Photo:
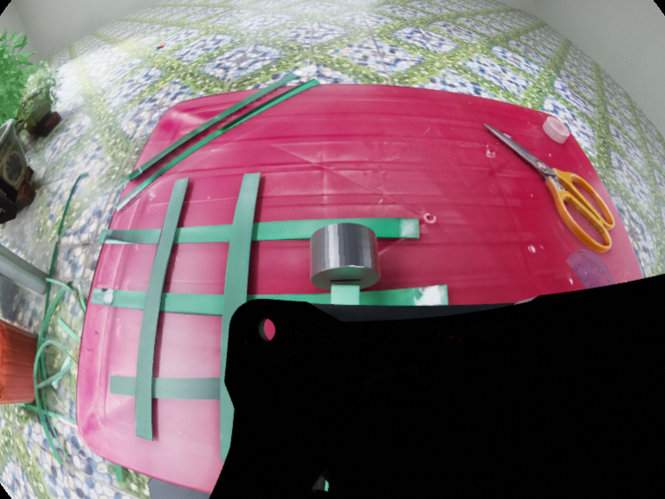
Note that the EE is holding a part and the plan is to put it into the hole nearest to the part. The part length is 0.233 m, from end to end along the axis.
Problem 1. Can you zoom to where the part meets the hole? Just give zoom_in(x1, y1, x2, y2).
zoom_in(300, 250, 400, 350)
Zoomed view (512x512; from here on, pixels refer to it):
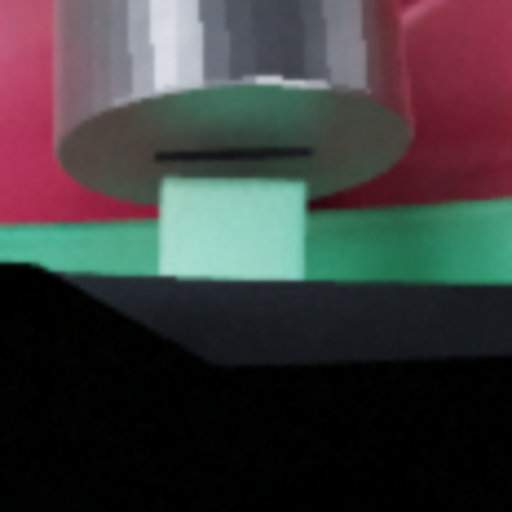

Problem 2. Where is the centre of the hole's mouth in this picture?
[234, 154]

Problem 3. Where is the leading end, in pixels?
[233, 180]

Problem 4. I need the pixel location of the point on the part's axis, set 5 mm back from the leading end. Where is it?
[233, 223]

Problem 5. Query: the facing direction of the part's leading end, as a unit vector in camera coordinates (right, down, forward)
[0.03, -0.90, 0.44]

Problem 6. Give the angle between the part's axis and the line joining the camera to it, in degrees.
71°

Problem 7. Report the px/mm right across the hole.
8.7

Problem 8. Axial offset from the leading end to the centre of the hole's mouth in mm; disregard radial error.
4.5 mm

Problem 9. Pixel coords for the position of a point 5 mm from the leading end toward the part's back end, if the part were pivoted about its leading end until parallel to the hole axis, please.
[236, 223]

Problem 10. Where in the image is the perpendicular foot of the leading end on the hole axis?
[236, 191]

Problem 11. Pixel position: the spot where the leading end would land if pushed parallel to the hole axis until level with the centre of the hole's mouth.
[231, 141]

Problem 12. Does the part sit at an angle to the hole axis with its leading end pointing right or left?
Right

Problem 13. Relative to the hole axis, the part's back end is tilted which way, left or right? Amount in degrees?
Left, 4°

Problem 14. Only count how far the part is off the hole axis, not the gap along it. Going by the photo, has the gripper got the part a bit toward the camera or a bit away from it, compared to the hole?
A bit toward the camera, 4.0 mm.
